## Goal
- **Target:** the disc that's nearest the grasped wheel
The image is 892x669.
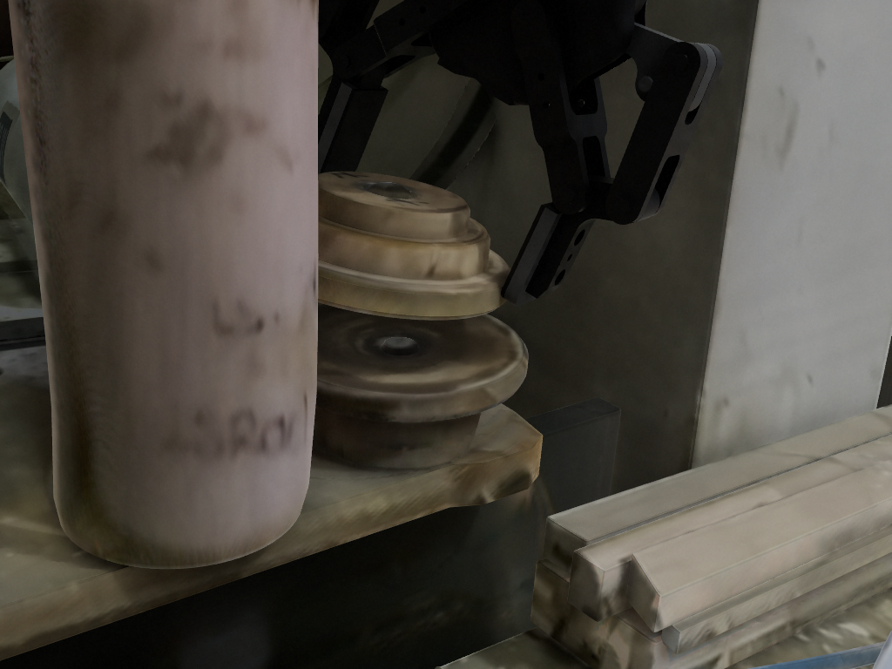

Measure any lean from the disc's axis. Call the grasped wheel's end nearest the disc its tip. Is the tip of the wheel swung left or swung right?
It's swung left.

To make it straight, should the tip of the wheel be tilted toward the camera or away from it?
The tip should be tilted 2.7° away from the camera.

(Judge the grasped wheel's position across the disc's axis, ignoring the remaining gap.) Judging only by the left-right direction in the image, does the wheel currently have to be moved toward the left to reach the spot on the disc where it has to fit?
No

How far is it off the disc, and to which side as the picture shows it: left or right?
9.2 mm to the left

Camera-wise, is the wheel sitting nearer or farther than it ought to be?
farther
